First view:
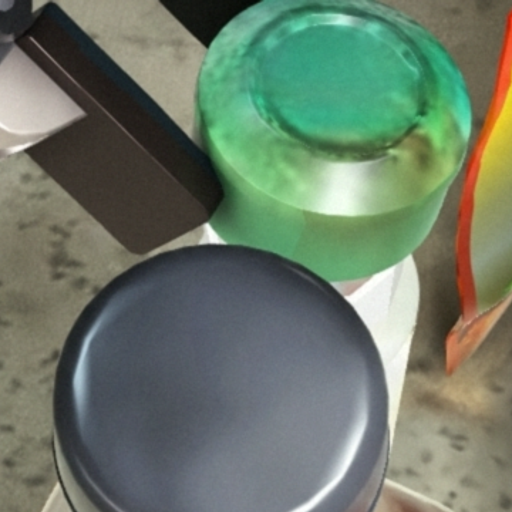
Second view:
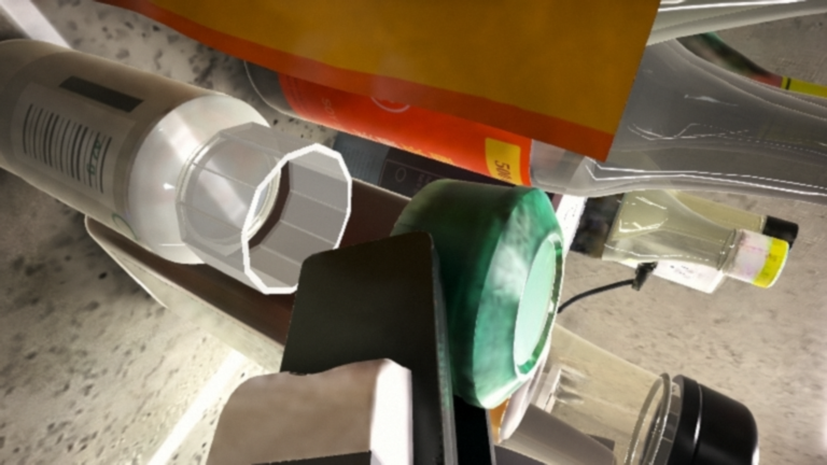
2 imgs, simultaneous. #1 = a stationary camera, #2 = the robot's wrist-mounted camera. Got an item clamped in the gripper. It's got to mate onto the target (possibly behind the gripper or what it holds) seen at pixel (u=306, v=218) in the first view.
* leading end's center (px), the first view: (314, 174)
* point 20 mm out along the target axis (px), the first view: (309, 161)
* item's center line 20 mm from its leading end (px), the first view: (337, 96)
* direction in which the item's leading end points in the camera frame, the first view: [-0.16, 0.50, 0.85]
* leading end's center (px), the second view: (429, 275)
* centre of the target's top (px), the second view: (303, 222)
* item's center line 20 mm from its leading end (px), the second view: (525, 299)
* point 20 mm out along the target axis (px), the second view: (381, 255)
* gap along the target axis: 28.5 mm
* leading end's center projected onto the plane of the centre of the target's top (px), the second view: (319, 229)
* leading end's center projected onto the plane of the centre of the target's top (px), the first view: (308, 254)

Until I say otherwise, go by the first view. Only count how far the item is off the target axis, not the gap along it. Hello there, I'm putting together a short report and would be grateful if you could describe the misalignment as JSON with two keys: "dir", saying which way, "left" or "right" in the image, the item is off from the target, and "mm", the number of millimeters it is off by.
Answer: {"dir": "right", "mm": 0.8}

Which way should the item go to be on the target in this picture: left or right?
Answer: left

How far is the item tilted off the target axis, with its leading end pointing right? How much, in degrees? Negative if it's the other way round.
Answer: -7

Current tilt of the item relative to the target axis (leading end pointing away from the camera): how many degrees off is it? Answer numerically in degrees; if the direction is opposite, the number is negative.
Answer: -8

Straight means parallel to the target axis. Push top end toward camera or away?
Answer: toward

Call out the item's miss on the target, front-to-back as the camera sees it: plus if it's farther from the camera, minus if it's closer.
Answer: -6.4 mm

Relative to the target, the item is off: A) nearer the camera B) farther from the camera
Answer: A

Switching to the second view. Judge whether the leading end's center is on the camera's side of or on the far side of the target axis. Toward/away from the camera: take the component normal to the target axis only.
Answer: far side
